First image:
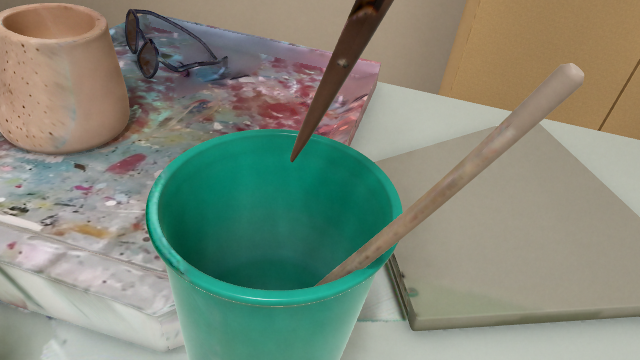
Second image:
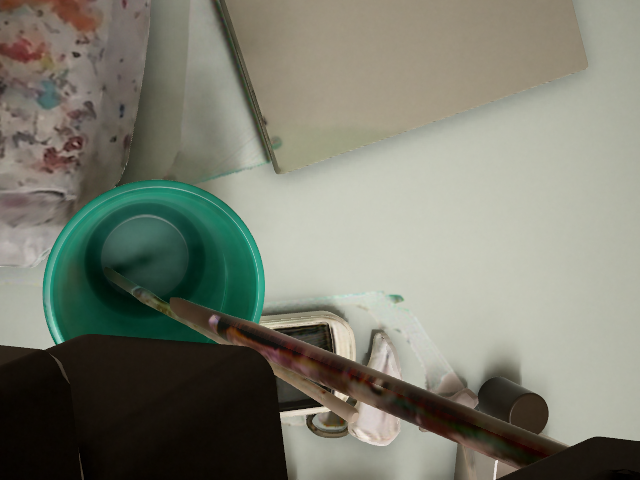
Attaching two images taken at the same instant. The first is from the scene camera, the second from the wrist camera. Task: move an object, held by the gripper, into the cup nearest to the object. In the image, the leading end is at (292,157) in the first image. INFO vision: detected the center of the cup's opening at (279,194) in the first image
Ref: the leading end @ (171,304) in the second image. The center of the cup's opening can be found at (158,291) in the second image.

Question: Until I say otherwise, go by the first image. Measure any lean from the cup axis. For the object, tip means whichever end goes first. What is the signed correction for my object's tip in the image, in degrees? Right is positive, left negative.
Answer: 17.6°
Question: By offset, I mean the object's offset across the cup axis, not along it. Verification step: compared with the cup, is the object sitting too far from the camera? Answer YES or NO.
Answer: NO
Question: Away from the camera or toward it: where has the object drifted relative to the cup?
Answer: Toward it
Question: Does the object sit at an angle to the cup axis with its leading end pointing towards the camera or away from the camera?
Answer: Away
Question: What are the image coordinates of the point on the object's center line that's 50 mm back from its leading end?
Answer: (369,10)
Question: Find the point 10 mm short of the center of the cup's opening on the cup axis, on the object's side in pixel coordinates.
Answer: (280,170)
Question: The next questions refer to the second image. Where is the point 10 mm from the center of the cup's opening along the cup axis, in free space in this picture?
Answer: (159,295)
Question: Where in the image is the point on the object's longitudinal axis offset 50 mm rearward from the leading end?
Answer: (233,329)
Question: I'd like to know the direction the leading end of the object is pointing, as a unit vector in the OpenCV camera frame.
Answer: [-0.57, -0.08, 0.82]
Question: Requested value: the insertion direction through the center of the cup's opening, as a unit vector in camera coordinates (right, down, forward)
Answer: [-0.28, -0.07, 0.96]
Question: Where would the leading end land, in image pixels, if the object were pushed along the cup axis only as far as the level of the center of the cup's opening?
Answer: (168,296)
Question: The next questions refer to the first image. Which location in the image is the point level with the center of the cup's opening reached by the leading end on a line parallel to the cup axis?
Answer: (288,200)
